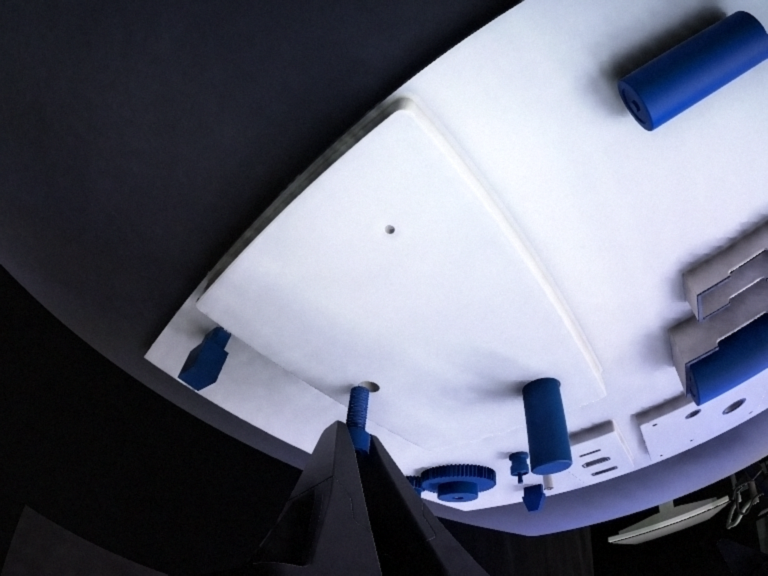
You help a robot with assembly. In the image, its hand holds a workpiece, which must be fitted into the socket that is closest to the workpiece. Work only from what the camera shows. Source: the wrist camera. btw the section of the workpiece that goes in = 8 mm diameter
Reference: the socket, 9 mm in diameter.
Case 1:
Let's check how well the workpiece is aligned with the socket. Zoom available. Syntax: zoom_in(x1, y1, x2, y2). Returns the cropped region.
zoom_in(290, 360, 390, 460)
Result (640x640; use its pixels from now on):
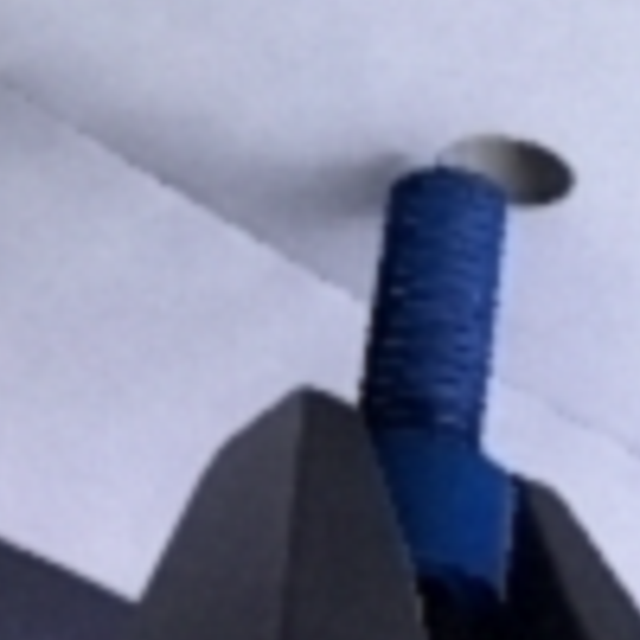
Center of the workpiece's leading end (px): (448, 197)
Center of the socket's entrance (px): (504, 174)
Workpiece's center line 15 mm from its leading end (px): (422, 397)
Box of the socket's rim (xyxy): [436, 138, 572, 208]
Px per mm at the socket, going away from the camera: 7.6
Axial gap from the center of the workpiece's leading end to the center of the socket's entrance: 0.7 mm
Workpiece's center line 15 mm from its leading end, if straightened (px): (413, 397)
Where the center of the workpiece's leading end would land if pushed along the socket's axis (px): (450, 188)
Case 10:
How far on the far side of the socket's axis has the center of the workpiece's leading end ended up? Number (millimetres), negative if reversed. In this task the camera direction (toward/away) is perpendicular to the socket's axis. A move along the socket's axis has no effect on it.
3.1
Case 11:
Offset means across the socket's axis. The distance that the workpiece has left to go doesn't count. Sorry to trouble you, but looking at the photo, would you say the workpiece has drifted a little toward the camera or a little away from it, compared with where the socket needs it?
away
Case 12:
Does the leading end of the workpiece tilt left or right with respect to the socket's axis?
Left
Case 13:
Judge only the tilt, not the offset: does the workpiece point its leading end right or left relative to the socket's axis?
Left
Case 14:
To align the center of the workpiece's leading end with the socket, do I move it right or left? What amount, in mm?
Right, 3.4 mm
